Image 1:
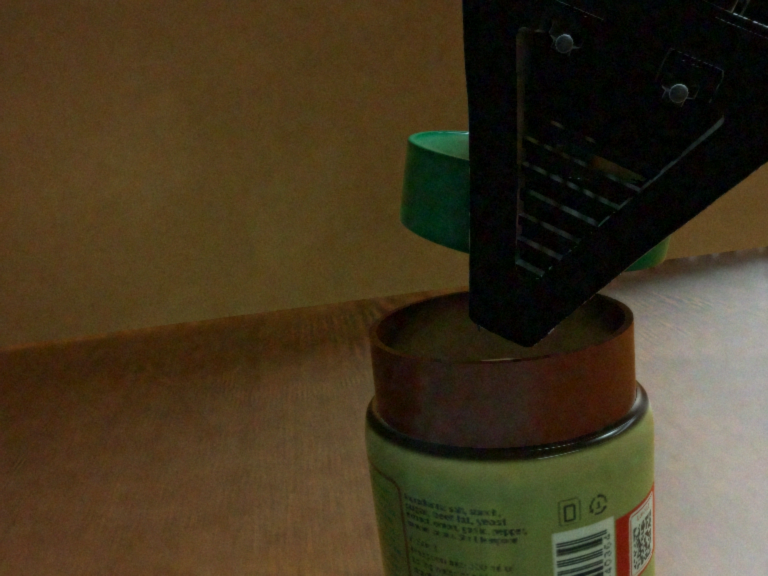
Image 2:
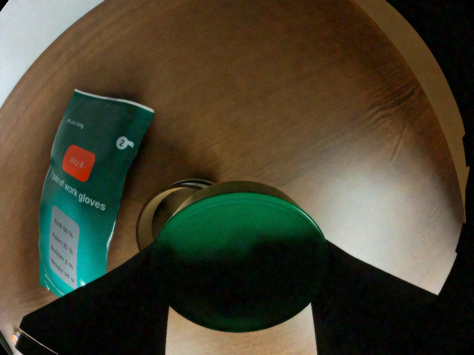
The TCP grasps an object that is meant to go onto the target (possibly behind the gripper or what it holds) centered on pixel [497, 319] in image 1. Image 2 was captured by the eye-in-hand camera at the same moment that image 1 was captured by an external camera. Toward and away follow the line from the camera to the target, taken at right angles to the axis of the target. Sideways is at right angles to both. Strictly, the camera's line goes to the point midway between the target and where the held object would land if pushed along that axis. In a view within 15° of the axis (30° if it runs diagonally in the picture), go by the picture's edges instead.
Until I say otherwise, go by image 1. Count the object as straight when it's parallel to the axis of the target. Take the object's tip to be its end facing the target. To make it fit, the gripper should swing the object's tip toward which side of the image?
Right

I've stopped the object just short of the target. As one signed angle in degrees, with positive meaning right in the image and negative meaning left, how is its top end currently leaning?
13°

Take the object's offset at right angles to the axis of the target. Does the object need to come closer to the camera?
Yes.

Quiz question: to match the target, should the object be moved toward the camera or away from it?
Toward it

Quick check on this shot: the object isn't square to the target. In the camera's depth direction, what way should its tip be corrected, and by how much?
Toward the camera, 3°

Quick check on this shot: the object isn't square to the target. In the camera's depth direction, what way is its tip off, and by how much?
Away from the camera, 3°

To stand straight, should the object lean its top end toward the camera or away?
away

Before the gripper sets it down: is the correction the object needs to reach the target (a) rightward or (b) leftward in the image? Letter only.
b
